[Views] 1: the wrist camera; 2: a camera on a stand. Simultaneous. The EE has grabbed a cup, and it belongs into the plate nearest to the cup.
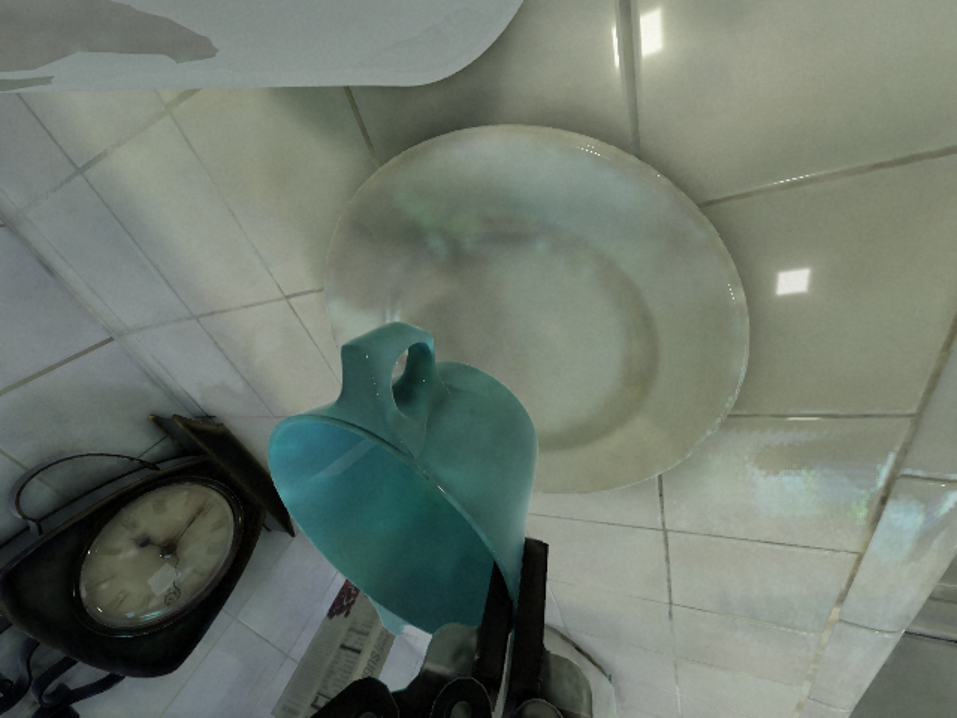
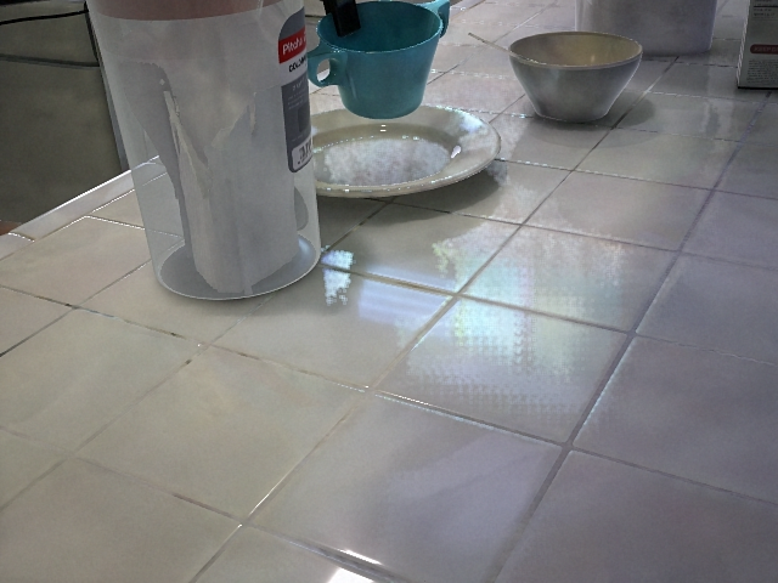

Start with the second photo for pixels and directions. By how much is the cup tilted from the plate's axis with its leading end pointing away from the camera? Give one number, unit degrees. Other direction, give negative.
9
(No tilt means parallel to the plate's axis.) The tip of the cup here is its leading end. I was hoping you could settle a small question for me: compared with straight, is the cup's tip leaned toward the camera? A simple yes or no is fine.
No
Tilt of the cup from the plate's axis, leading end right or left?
left
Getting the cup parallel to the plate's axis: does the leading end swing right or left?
right
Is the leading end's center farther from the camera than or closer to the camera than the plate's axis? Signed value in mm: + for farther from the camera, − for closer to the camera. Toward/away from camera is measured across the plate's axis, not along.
-1
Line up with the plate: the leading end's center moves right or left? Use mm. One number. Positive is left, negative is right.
9
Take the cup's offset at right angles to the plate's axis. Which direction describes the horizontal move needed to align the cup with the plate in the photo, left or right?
Left
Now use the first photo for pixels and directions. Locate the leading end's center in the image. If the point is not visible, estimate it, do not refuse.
(469, 423)
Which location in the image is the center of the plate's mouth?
(503, 369)
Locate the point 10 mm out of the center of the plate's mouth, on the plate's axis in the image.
(498, 381)
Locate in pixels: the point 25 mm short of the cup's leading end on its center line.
(440, 460)
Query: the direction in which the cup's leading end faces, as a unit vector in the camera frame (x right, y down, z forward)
[0.45, -0.47, 0.76]
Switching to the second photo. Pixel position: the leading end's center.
(383, 100)
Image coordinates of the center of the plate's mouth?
(375, 142)
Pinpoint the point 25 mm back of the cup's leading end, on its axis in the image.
(382, 72)
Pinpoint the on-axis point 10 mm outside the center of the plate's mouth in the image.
(374, 131)
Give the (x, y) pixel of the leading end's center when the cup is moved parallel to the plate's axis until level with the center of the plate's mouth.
(385, 142)
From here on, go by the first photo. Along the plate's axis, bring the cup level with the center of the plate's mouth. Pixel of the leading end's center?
(491, 376)
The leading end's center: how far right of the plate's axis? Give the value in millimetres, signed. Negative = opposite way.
-4
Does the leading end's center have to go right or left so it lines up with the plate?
right
